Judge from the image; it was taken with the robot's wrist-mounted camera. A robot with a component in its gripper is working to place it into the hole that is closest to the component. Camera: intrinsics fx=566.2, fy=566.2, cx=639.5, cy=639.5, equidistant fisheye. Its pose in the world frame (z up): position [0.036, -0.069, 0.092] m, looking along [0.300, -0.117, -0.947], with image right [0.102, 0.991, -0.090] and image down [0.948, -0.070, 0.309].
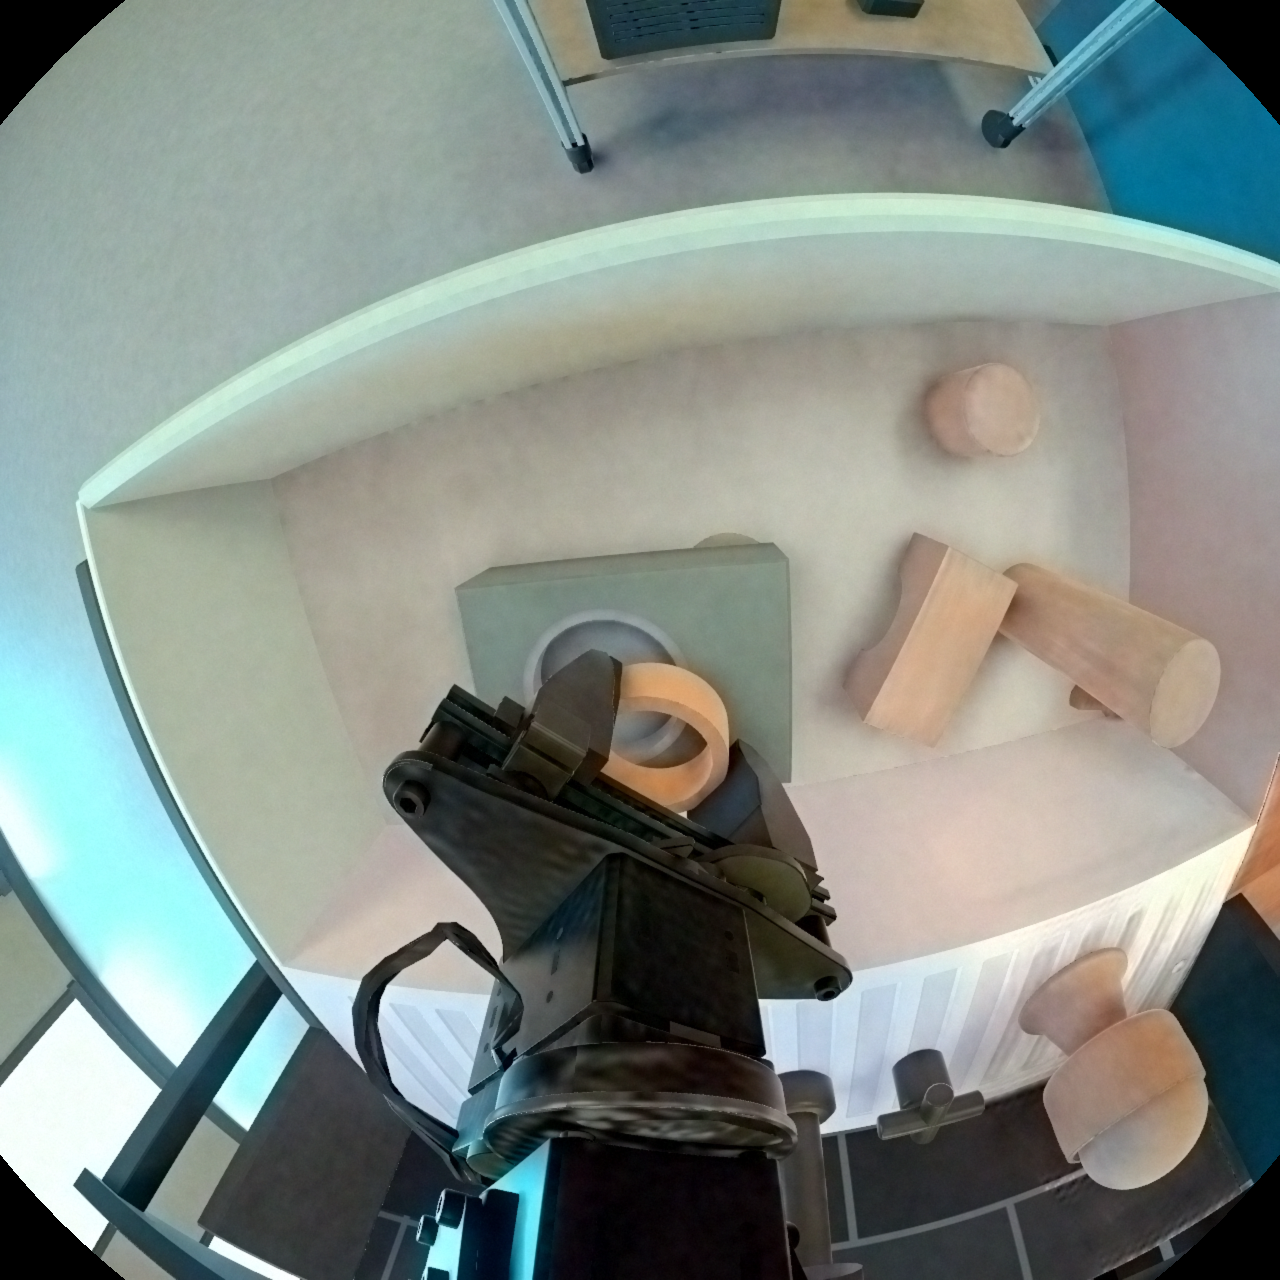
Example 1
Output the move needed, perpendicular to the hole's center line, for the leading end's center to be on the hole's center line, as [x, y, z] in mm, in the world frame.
[-5.8, -14.6, 0.0]
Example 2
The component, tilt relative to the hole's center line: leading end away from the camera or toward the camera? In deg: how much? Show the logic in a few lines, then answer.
If it were straight, the component would be seen about 27° from end-on
It's seen about 38° from end-on
Its tail end leans 38 - 27 = 11° away from the camera, so its leading end points toward the camera
Answer: toward, 11°
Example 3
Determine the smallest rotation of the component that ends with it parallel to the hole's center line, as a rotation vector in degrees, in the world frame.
[-3, -10, 0]
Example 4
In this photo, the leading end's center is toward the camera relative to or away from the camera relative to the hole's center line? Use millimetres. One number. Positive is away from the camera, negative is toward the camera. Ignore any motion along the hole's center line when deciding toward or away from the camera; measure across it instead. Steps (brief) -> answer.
Leading end at (654,725), hole at (606,692)
Gap along the axis ≈ 11.6 mm
Pushed straight in, it lands at (657,707)
Its miss has a component of 2.1 px away from the camera
Scale that way ≈ 3.07 px/mm
Offset = 2.1 / 3.07 = 0.7 mm
Answer: +0.7
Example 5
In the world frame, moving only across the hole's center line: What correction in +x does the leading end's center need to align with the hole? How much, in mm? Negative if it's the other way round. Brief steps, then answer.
Move right ≈ -15.7 mm, along [0.33, 0.94, 0.00]
Move away from the camera ≈ -0.7 mm, along [0.94, -0.33, 0.00]
x: -15.7 × 0.33 + -0.7 × 0.94 = -5.8 mm
Answer: -5.8
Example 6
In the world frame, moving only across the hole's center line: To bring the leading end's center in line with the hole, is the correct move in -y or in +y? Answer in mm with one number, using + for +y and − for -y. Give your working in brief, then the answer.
Move right ≈ -15.7 mm, along [0.33, 0.94, 0.00]
Move away from the camera ≈ -0.7 mm, along [0.94, -0.33, 0.00]
y: -15.7 × 0.94 + -0.7 × -0.33 = -14.5 mm
Answer: -14.5
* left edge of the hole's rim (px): (534,673)
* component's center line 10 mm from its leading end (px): (651,748)
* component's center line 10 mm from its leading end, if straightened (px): (652,742)
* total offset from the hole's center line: 15.7 mm
